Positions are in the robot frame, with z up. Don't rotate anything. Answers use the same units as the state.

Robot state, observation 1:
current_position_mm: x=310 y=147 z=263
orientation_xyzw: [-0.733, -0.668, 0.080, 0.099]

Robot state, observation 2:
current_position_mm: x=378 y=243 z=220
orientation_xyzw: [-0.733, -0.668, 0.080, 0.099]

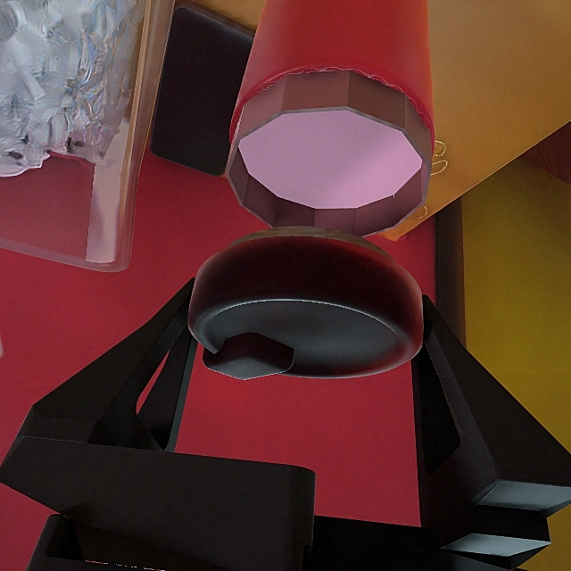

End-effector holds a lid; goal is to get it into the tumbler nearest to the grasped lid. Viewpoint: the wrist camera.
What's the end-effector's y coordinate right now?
243 mm

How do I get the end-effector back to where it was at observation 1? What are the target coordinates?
x=310 y=147 z=263

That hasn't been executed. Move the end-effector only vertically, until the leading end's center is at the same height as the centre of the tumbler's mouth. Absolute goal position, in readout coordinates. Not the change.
x=378 y=243 z=188
